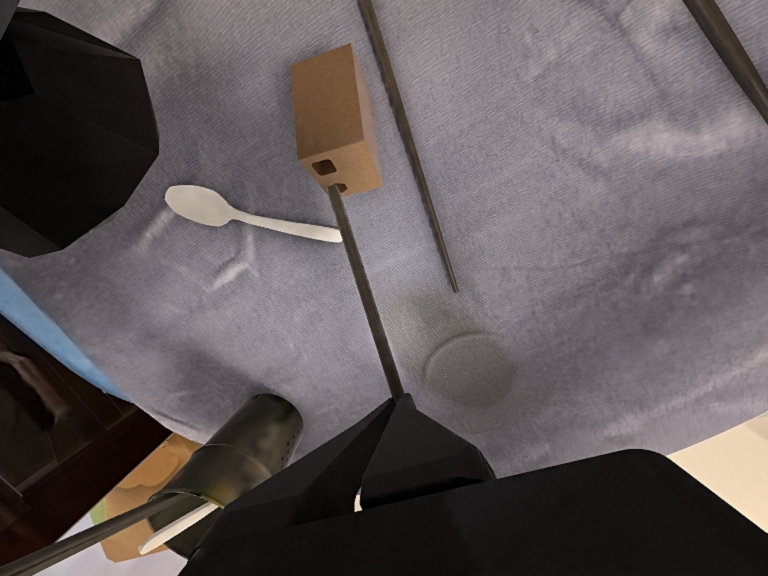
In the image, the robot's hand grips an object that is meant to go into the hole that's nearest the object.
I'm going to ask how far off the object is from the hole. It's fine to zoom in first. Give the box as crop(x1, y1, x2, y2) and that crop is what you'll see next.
crop(290, 150, 390, 250)
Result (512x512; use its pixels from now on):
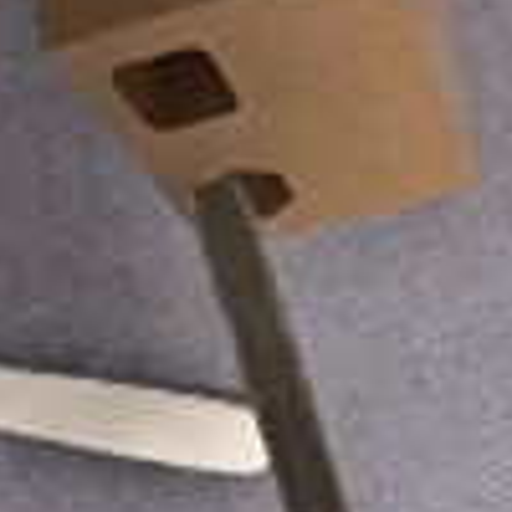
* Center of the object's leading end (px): (215, 189)
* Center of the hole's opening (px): (176, 91)
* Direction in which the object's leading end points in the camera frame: [-0.31, -0.93, 0.17]
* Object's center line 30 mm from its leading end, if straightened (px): (243, 456)
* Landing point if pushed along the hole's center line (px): (207, 113)
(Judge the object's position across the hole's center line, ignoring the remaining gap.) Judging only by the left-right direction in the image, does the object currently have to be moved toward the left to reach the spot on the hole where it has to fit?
Yes
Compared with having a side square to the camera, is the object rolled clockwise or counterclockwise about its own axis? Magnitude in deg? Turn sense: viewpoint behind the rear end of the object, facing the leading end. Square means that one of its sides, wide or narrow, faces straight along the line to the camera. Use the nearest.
Unclear from this view: probably between 14.0° clockwise and 16.0° counterclockwise. I'd look again from closer, or from another side.
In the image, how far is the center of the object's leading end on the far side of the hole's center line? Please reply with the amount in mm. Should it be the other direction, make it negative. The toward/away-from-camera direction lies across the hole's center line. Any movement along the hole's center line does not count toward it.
+3.5
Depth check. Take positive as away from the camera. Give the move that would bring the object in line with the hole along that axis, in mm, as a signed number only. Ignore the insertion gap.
-3.5
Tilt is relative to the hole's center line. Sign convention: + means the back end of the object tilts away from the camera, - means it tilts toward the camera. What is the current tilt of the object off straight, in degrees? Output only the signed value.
-2.3
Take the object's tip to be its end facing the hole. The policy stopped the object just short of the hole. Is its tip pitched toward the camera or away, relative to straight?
Its tip is pitched away from the camera.
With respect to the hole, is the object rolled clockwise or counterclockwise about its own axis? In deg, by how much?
Hard to tell from this view: probably between 26.0° clockwise and 4.0° counterclockwise. I'd look again from closer, or from another side.
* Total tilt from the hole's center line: 10.5°
